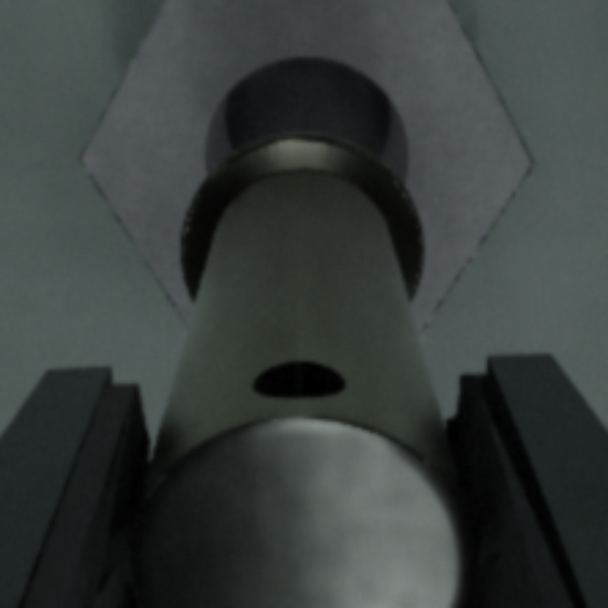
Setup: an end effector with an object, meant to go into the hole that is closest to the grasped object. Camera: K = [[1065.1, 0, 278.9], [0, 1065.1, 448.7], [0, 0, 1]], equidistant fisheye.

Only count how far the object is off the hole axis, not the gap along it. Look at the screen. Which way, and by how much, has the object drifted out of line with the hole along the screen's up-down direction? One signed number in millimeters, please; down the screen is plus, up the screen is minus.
+4 mm
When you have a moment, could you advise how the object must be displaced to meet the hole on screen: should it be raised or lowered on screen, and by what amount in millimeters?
Raised, 4 mm
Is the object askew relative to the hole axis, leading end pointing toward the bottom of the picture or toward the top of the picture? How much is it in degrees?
0 degrees
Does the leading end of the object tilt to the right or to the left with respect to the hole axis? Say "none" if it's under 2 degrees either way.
none
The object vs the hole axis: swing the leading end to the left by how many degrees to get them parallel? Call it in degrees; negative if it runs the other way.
-1
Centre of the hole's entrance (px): [306, 157]
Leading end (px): [302, 247]
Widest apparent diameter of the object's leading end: 239 px
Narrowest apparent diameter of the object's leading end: 227 px
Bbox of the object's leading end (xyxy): [183, 131, 421, 357]
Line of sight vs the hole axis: 11 degrees
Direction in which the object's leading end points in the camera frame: [0.02, -0.45, 0.89]
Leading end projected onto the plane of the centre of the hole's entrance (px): [304, 188]
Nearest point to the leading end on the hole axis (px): [305, 210]
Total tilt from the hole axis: 1 degree
